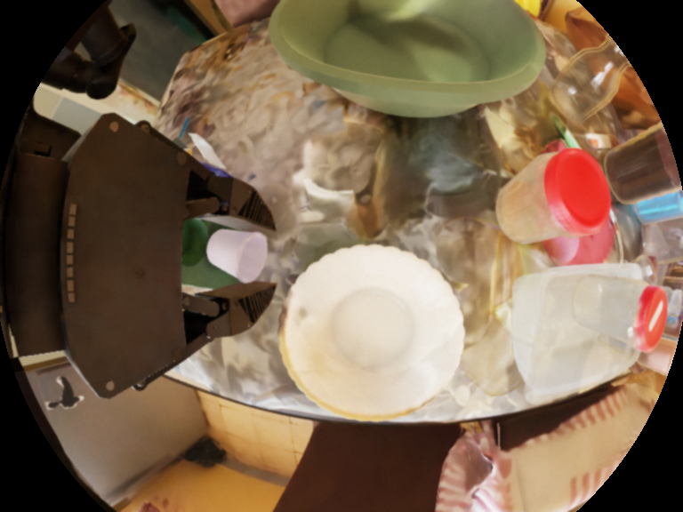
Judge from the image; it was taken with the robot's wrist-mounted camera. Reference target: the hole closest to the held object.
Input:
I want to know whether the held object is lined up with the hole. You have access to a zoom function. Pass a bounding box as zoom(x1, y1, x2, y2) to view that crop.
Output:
zoom(110, 170, 260, 320)
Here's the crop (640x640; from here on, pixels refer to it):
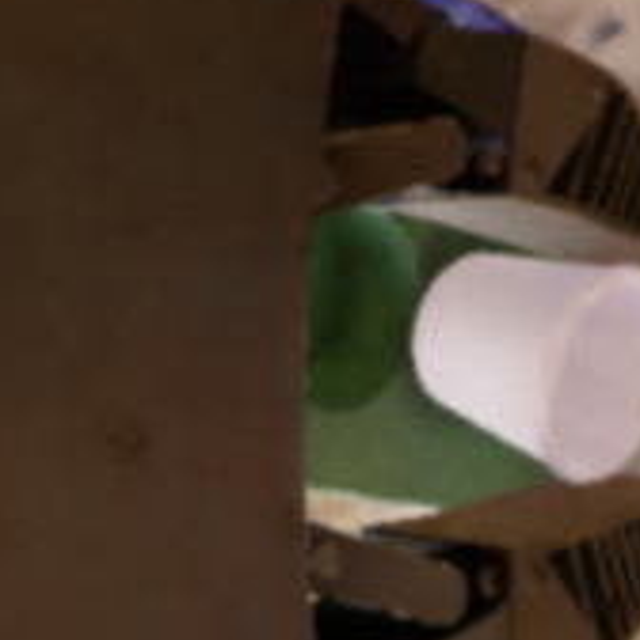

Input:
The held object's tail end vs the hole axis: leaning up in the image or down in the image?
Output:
down

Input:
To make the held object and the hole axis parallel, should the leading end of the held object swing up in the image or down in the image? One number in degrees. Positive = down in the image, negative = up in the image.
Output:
5

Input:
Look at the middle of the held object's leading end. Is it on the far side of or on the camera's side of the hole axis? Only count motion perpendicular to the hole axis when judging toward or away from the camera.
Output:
far side
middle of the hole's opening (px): (350, 308)
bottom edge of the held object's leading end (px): (442, 400)
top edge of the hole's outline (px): (374, 204)
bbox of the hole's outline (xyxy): [271, 203, 420, 413]
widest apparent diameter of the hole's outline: 213 px
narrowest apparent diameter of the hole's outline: 146 px
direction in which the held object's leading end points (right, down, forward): [-0.95, -0.26, 0.19]
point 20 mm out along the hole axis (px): (428, 326)
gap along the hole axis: 5.4 mm
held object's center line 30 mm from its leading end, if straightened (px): (583, 353)
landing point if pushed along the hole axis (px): (442, 322)
